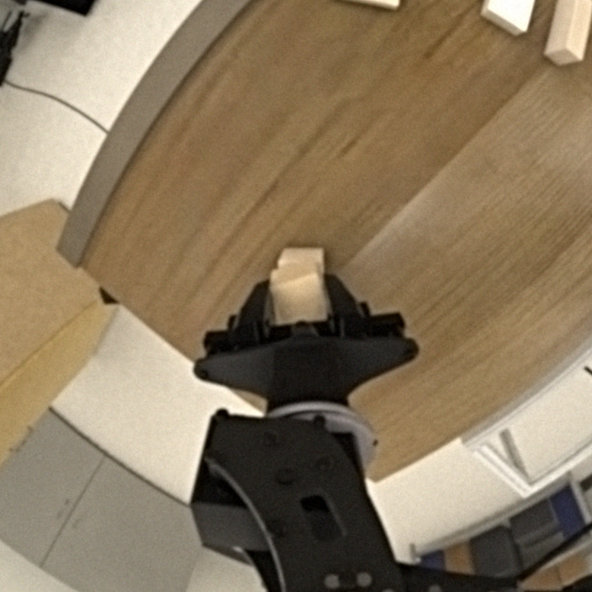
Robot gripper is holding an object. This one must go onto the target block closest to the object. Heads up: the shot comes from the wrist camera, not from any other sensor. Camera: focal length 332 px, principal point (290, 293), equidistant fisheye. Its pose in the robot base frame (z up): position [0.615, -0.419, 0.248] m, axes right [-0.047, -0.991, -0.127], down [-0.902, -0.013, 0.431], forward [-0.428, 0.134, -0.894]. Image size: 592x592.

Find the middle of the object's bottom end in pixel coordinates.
(299, 283)
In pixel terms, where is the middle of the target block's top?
(300, 281)
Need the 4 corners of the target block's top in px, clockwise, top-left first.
(278, 261), (321, 261), (321, 300), (280, 300)
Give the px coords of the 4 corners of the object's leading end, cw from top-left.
(271, 270), (313, 257), (326, 295), (286, 307)
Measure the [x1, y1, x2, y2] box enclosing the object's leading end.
[271, 257, 326, 307]
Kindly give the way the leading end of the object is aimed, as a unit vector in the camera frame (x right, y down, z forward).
[0.00, -0.42, 0.91]
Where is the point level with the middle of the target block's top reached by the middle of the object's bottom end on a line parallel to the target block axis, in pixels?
(300, 280)
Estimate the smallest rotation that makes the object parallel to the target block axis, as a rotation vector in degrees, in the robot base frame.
[-8, -1, 0]
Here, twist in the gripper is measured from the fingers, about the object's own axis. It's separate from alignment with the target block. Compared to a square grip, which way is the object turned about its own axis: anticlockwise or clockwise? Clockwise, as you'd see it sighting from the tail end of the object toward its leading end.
Anticlockwise
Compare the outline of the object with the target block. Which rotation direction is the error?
Counterclockwise
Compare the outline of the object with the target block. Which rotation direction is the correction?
Clockwise
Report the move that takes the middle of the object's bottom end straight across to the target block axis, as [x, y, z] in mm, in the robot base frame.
[-0.3, -0.2, 0.0]
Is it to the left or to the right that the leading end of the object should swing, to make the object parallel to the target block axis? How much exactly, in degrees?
Right, 7°
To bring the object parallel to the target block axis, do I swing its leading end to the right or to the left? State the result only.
Right
